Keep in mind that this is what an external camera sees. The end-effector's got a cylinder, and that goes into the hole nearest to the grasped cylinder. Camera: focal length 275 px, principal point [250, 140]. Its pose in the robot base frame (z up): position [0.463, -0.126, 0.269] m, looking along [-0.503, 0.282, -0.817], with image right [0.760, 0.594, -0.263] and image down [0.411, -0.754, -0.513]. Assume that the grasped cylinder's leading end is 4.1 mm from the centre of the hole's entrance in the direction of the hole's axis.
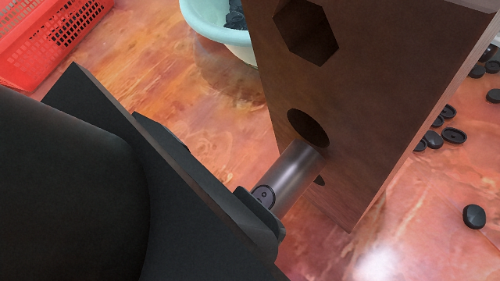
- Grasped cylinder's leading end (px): [310, 151]
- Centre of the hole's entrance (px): [307, 128]
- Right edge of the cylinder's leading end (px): [326, 165]
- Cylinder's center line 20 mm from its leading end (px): [287, 179]
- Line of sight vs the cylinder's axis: 77.1°
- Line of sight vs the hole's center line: 67.6°
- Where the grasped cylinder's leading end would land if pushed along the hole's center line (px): [314, 146]
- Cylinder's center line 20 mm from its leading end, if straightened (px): [286, 178]

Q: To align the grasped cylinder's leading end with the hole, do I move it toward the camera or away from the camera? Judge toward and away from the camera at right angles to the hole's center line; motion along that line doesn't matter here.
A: Toward

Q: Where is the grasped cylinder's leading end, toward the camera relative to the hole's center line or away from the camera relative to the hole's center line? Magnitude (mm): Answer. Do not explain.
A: Away, 13 mm

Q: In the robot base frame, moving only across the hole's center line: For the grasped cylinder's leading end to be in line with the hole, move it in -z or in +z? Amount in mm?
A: +z, 15 mm

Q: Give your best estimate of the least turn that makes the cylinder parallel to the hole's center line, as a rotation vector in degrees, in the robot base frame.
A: [-7, 1, 0]

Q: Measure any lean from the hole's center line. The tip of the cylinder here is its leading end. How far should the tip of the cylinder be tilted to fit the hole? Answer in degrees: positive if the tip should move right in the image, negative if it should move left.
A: +2.3°

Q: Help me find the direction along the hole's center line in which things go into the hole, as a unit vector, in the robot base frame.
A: [0.12, 0.99, 0.00]

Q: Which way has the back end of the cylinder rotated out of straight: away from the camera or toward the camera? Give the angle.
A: Away from the camera, 6.3°

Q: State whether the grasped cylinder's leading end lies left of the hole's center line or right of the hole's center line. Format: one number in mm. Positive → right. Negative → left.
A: +9

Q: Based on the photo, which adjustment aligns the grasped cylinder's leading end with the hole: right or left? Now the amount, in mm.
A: Left, 9 mm
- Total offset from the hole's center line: 16 mm
